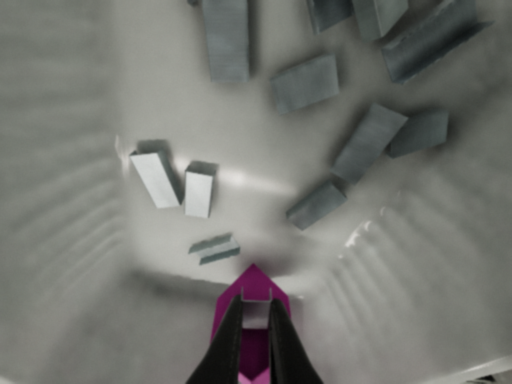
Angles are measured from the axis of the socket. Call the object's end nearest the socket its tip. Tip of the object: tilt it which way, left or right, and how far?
5° to the right
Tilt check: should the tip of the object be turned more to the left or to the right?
right
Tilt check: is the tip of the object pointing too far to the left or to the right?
left
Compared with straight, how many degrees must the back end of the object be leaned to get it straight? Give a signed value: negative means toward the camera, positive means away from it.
+2°
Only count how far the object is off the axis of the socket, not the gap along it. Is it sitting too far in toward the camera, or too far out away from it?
Too far in toward the camera
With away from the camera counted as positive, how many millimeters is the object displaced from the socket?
-3.2 mm
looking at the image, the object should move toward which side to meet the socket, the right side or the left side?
the left side
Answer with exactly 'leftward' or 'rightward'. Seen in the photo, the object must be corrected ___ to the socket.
leftward
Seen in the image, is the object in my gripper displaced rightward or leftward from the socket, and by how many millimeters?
Rightward, 1.5 mm
